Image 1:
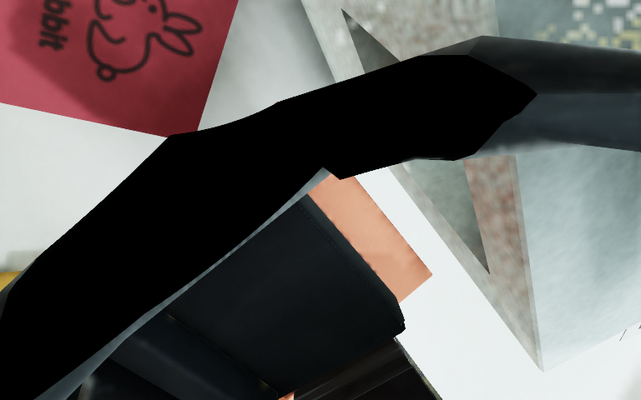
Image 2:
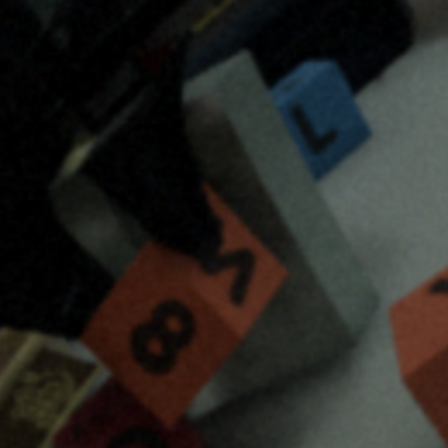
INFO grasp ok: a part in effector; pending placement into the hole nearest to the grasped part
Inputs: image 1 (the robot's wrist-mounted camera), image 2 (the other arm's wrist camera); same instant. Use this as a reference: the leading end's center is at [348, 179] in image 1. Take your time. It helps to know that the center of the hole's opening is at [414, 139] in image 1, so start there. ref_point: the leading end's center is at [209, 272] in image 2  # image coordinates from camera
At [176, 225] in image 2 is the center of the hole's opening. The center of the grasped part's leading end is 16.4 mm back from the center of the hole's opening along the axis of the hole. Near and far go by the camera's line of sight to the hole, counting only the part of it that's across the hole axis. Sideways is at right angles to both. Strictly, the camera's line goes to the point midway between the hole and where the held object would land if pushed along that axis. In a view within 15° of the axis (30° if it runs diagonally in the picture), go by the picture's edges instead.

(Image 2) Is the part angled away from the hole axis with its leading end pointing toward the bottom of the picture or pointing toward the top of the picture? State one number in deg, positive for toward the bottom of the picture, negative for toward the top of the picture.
4

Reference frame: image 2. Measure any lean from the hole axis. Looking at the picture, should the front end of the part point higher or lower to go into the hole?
higher

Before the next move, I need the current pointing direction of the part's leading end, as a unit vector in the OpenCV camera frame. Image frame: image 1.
[0.76, -0.65, -0.01]

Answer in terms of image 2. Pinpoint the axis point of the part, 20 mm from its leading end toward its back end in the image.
[189, 297]

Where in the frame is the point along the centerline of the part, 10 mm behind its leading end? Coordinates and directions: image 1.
[321, 202]

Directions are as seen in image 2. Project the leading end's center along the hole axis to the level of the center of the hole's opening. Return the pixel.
[227, 245]

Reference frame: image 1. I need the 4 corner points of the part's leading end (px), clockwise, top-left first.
[277, 100], [316, 129], [434, 275], [368, 210]

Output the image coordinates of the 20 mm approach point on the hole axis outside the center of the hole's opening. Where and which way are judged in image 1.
[337, 181]

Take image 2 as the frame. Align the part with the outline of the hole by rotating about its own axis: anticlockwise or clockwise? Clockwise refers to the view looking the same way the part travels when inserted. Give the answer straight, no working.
Clockwise

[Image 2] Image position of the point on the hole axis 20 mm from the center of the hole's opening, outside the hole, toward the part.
[154, 258]

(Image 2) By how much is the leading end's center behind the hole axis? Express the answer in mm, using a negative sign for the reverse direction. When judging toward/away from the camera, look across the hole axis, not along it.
-8.6

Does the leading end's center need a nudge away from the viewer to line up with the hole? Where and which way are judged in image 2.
Yes

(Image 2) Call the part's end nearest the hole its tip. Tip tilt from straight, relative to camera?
11° away from the camera.

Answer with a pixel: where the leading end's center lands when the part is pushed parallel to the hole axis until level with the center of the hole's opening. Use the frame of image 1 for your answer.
[400, 151]

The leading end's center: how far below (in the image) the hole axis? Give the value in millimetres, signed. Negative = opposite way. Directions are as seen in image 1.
0.9

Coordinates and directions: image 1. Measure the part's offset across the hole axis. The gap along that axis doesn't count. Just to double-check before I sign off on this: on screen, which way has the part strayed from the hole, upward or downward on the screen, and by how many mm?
Downward, 0.9 mm

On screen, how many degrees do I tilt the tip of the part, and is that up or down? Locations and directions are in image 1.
12°, down

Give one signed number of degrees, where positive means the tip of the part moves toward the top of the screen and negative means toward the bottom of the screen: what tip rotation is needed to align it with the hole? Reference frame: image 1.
-12
